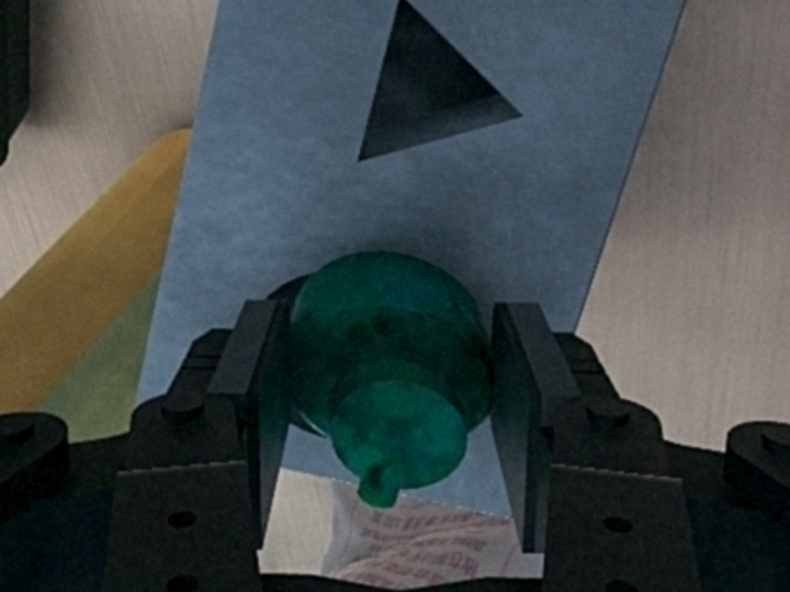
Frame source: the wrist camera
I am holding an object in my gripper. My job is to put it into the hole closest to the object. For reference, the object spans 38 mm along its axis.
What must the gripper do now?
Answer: Move the object 6 mm left and 6 mm away from the camera. Then slide it straight in.
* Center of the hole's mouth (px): [354, 358]
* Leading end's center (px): [389, 328]
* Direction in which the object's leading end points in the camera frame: [-0.01, -0.28, 0.96]
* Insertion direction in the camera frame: [0.00, -0.26, 0.96]
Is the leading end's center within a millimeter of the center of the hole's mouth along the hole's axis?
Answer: Yes
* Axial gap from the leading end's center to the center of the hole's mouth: 0 mm
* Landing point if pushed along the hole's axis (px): [389, 328]
